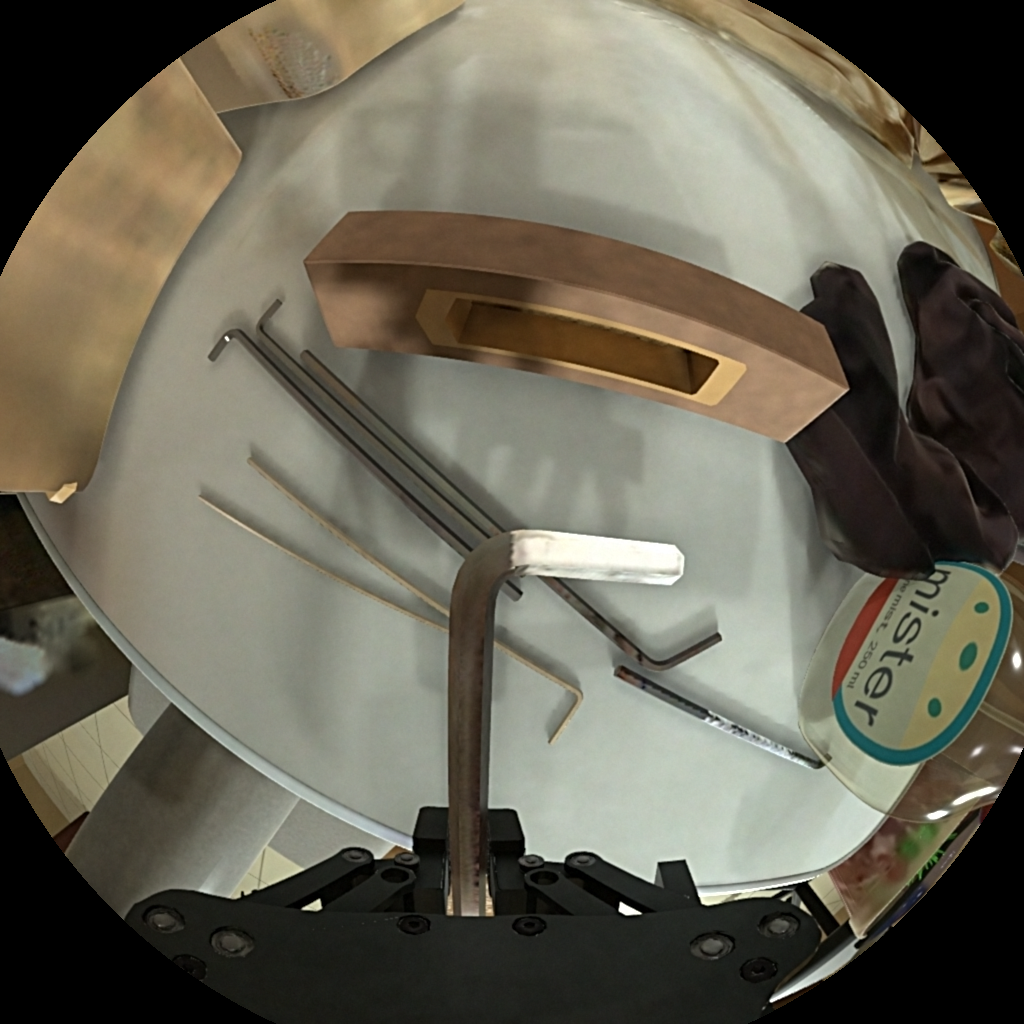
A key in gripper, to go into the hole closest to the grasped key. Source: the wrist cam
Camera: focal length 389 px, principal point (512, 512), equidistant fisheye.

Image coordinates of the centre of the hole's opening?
(582, 344)

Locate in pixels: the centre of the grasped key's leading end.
(576, 532)

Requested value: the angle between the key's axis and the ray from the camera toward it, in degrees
86.7

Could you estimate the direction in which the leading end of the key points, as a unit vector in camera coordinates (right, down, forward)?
[0.05, -0.99, 0.10]

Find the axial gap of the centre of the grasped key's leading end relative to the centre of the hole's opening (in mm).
29

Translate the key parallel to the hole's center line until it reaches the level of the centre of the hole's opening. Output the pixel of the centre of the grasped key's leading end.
(588, 415)

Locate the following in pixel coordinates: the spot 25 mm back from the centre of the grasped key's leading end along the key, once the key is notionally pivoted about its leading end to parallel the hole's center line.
(559, 653)

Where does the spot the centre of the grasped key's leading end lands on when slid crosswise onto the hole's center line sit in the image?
(568, 480)

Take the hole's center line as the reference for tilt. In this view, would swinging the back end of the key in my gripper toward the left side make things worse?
No

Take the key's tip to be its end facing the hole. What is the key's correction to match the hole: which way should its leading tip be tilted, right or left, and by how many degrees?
Right, 5.2 degrees

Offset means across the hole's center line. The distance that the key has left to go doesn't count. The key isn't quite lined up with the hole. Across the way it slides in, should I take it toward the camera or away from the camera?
toward

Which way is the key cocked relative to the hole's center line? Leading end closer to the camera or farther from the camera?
Closer

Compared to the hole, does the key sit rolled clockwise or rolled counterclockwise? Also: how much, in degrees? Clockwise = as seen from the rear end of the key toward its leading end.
5.0° clockwise

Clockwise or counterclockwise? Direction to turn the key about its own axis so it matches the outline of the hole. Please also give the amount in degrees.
5.0° counterclockwise

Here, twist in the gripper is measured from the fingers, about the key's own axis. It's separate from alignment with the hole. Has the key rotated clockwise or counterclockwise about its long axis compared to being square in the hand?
Clockwise
